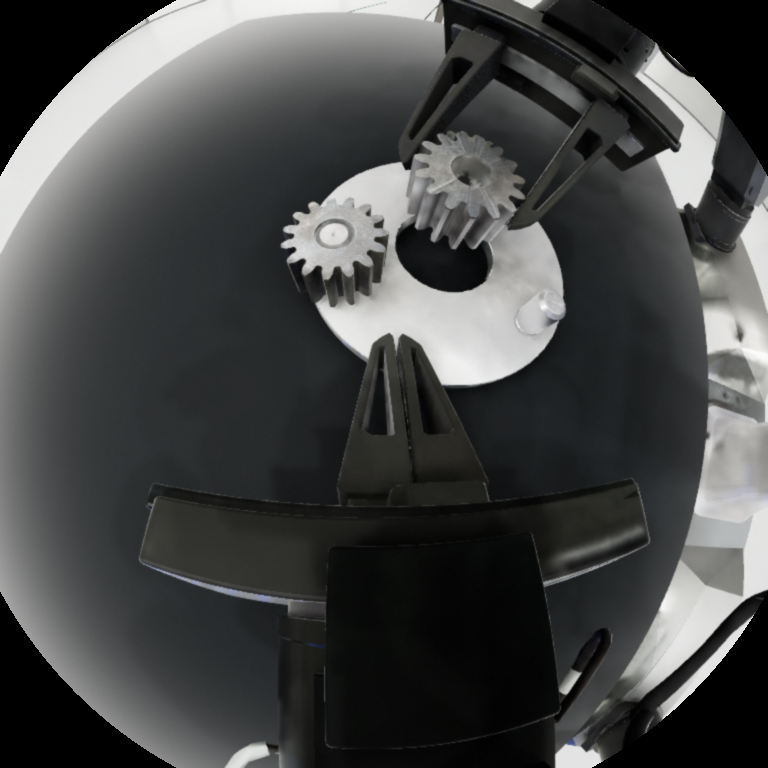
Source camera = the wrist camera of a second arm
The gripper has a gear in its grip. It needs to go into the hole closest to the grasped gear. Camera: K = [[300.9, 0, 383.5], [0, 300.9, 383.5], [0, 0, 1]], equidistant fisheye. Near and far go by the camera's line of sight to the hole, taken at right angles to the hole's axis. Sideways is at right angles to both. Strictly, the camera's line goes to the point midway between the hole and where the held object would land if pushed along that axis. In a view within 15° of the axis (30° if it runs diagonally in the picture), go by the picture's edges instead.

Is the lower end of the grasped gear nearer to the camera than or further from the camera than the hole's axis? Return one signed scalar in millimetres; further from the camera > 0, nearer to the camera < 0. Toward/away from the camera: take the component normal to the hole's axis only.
3
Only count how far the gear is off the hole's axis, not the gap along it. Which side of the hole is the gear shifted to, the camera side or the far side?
The far side, 3 mm.
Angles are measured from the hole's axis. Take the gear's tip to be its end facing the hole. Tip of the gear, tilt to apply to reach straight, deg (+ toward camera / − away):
10°
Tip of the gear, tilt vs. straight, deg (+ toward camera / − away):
-10°
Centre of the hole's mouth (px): [445, 247]
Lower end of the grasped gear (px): [454, 206]
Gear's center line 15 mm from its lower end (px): [464, 187]
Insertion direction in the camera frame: [-0.07, 0.16, 0.98]
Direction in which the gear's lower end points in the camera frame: [-0.04, -0.02, 1.00]
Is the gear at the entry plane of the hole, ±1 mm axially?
No
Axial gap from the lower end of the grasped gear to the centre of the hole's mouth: 26 mm
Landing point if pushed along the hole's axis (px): [440, 240]
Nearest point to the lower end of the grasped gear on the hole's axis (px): [460, 214]
